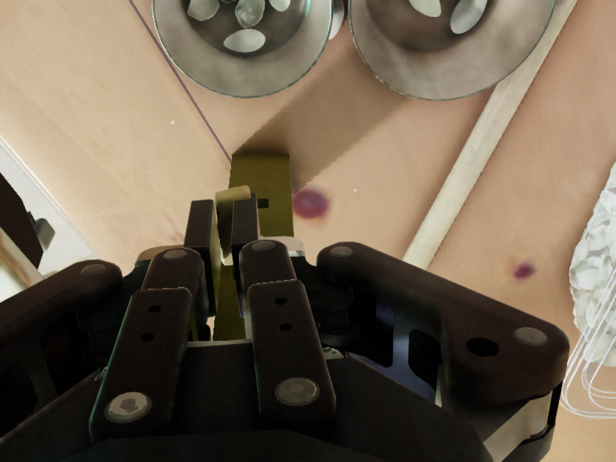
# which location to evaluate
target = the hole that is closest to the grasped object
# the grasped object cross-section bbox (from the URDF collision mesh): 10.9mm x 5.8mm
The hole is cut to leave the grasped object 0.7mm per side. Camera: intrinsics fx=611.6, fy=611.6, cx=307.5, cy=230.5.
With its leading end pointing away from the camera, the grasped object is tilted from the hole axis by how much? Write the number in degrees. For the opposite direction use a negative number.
1
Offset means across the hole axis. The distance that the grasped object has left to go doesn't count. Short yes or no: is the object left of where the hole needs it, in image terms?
Yes
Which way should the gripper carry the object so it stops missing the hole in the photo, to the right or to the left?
It should carry it to the right.
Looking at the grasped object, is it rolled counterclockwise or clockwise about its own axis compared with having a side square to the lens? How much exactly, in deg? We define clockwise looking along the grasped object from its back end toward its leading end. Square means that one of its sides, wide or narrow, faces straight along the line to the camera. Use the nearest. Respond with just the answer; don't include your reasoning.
4 deg counterclockwise
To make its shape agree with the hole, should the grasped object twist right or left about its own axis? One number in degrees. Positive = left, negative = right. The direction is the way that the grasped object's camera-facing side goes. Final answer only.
9
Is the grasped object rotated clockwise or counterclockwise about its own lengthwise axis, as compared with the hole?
counterclockwise
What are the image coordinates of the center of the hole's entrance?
[250, 274]
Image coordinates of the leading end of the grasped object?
[237, 261]
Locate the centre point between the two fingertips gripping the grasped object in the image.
[227, 230]
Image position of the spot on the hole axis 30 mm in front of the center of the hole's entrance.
[247, 196]
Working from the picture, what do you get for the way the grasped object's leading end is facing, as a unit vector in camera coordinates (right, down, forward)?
[-0.01, 0.81, 0.59]
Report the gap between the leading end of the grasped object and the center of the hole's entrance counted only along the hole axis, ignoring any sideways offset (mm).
5.3
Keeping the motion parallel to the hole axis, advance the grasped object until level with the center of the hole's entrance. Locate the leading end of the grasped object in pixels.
[237, 274]
